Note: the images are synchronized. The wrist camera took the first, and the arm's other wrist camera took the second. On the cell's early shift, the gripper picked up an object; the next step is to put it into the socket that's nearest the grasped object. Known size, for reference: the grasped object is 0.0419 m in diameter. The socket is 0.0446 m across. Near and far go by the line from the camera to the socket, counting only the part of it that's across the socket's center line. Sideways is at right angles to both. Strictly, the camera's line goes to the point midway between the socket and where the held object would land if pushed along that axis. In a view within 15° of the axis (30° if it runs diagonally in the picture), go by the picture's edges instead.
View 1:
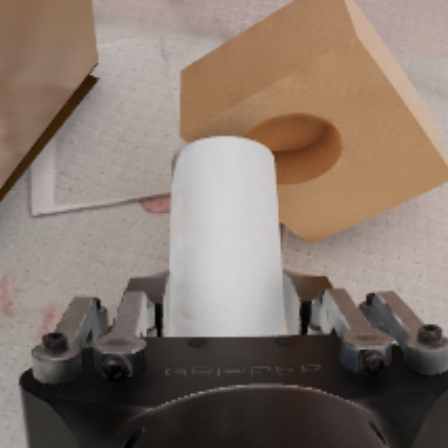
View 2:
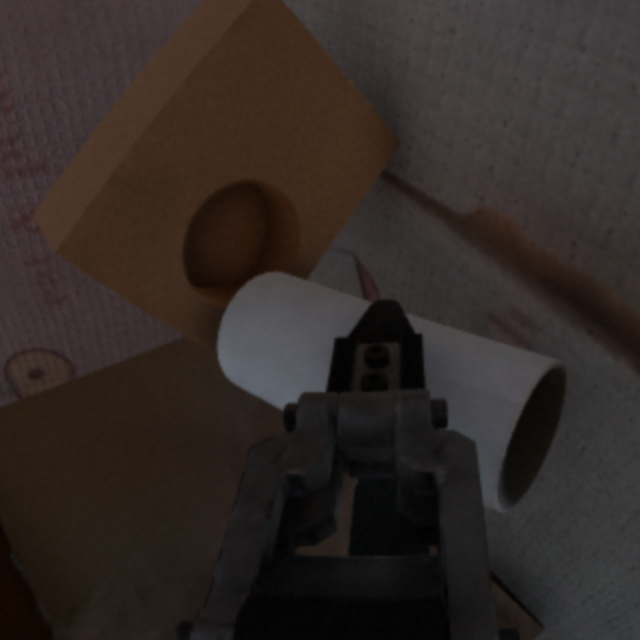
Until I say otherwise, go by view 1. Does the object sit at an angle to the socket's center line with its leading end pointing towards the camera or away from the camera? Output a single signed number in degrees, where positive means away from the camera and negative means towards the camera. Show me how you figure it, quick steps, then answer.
If it were straight, the object would be seen about 49° from end-on
It's seen about 61° from end-on
Its rear end leans 61 - 49 = 12° away from the camera, so its leading end points towards the camera
Answer: -12
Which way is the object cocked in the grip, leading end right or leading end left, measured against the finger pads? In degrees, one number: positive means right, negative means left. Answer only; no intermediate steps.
0
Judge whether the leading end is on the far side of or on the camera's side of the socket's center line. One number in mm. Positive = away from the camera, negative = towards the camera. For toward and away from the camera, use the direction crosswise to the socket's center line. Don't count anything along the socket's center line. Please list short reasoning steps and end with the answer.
View 1: leading end at (223, 163), socket at (291, 151)
View 2: leading end at (264, 331), socket at (244, 245)
Let g be the gap along the axis, d the offset away from view 1's camera, and s the offset to the right in view 1
s ≈ -28.6 mm
In view 1 it looks 0.6 mm out along the axis: 0.75 g + 0.66 d + 0.05 s = 0.6
In view 2 it looks 21.8 mm across the axis (down is positive): -0.8 d - 0.6 s = 21.8
Solving: g = 7.8 mm, d = -5.8 mm
Answer: -5.8
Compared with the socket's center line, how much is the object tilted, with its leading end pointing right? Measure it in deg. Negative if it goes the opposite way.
+2
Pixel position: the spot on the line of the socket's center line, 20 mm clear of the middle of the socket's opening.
(296, 188)
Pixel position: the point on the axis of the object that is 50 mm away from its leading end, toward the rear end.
(225, 280)
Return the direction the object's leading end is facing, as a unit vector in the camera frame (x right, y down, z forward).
[0.01, -0.84, 0.54]
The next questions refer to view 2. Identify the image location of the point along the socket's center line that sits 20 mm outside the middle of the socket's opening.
(276, 264)
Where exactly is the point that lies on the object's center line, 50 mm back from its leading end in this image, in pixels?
(382, 381)
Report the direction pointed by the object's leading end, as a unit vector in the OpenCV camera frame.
[-0.78, -0.16, 0.61]
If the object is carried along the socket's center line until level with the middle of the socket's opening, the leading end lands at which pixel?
(253, 322)
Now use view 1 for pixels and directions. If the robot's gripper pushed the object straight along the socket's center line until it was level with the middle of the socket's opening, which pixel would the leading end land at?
(222, 149)
